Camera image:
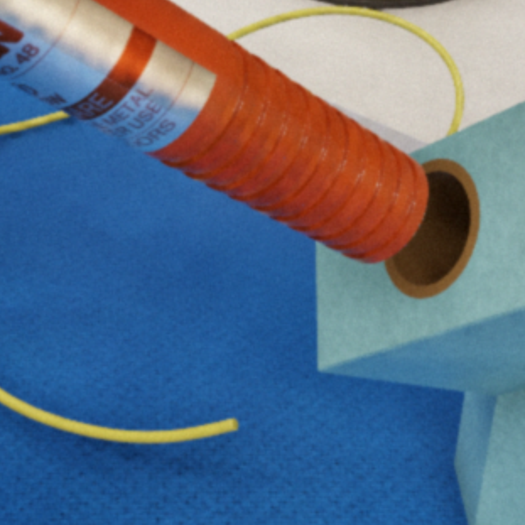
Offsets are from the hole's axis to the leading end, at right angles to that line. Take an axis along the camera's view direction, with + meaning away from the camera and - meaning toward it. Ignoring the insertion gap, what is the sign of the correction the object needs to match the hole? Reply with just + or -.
+
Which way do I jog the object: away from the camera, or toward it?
away
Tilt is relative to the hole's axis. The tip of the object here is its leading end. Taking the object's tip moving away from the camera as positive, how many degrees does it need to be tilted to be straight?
-4°
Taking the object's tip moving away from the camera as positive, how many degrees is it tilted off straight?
4°
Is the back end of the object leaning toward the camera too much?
Yes
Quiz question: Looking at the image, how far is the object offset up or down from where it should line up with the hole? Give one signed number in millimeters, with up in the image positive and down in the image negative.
+0.8 mm
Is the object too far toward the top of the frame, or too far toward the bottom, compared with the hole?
Too far toward the top
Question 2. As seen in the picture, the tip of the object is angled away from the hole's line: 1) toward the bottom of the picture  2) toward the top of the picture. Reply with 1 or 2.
1
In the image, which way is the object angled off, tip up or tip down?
Tip down
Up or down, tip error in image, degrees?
Down 11°
